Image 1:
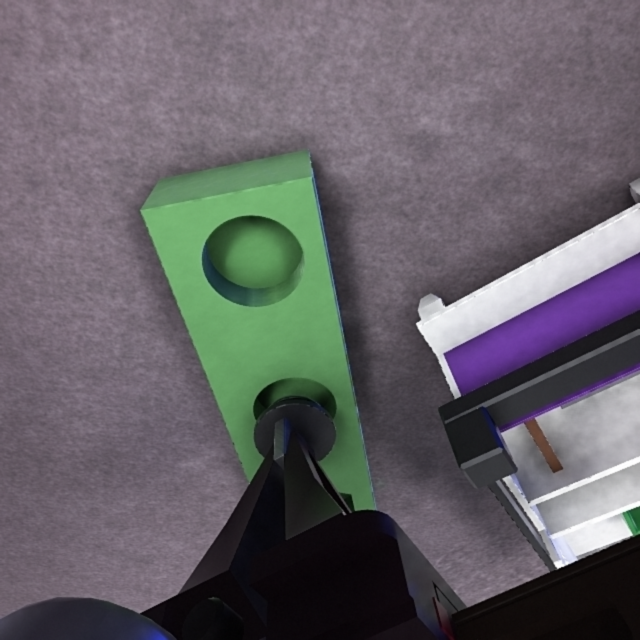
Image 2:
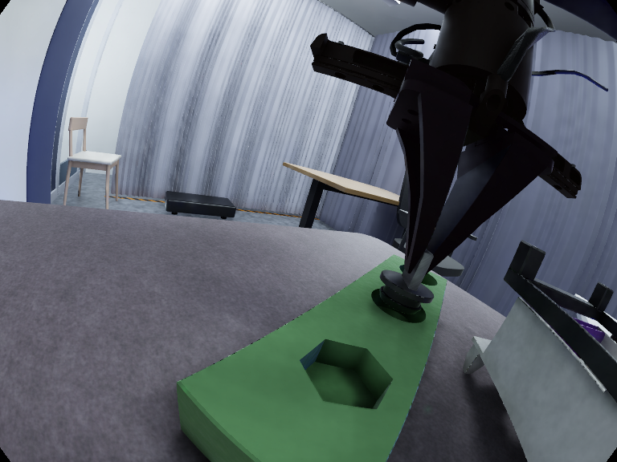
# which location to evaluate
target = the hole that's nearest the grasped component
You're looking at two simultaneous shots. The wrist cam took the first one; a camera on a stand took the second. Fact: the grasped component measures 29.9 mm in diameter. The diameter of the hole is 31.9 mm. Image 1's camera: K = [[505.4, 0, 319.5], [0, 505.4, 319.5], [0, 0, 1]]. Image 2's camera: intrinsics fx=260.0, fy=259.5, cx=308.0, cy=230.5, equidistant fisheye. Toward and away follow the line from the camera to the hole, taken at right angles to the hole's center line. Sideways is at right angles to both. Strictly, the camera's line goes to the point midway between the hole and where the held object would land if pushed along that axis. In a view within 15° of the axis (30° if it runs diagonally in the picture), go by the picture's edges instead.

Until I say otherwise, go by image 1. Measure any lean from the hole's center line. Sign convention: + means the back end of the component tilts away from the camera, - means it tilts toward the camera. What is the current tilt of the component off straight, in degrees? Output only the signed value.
-6

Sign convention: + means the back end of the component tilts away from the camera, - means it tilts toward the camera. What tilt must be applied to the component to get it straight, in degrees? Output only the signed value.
+6

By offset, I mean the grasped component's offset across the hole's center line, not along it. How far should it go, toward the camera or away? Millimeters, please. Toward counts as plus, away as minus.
+2.6 mm

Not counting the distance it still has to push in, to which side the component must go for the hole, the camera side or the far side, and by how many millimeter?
To the camera side, 2.6 mm.
